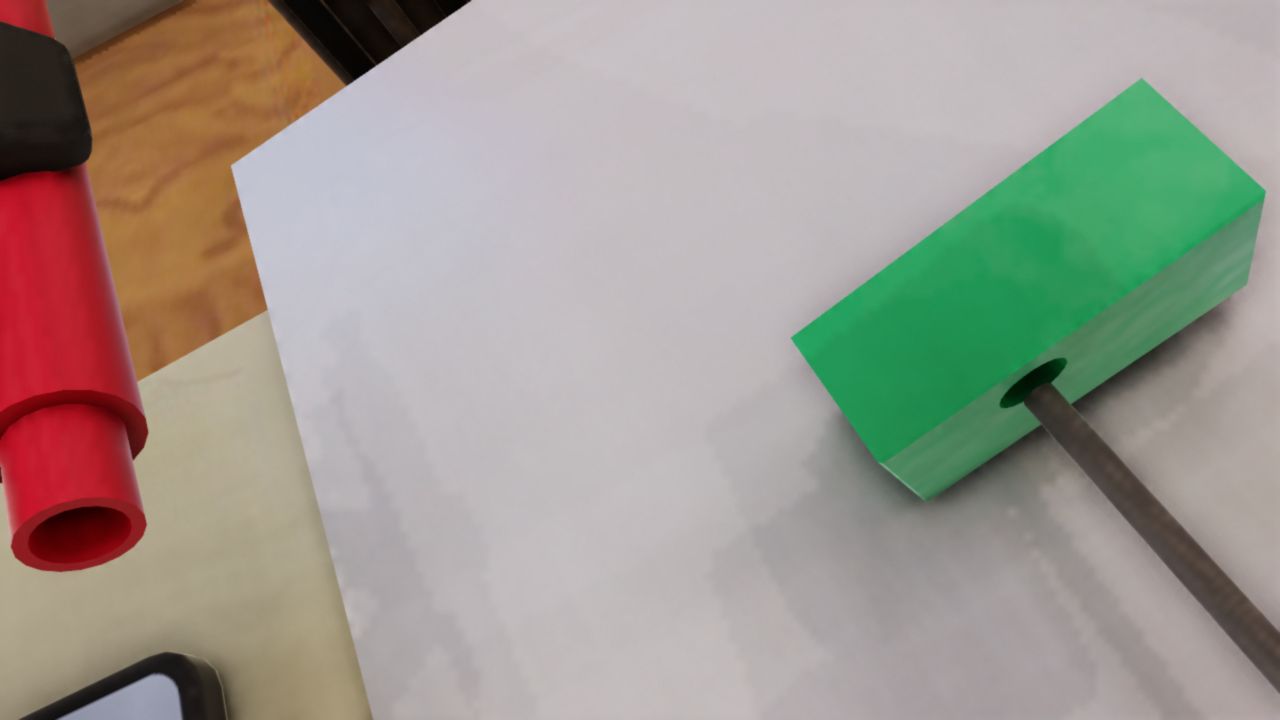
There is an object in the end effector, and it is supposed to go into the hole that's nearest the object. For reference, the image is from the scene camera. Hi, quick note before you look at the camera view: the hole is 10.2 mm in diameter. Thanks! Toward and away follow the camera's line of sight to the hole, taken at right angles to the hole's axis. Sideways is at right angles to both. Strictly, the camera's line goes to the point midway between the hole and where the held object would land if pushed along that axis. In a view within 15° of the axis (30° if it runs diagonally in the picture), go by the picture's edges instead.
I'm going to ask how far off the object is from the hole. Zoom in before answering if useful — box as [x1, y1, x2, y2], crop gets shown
[950, 290, 1280, 620]
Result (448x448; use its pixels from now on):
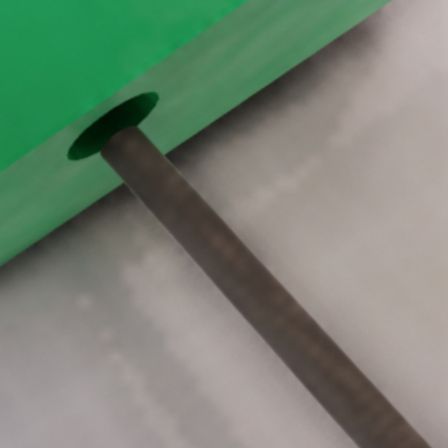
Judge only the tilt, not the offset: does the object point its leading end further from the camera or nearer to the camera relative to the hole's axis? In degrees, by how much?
further, 7°
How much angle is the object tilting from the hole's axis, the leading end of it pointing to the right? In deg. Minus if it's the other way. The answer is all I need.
-2
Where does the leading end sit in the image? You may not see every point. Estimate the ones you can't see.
(119, 141)
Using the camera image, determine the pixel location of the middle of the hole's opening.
(112, 126)
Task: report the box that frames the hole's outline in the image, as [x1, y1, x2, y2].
[66, 92, 159, 160]
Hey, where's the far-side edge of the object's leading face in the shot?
(125, 148)
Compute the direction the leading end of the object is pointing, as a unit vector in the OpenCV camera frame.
[-0.42, -0.70, 0.58]
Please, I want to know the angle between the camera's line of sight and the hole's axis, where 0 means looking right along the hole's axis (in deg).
74°
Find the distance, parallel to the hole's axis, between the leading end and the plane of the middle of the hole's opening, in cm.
0.1 cm
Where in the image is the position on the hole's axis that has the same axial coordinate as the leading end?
(122, 138)
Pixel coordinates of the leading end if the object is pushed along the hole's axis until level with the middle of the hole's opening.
(110, 130)
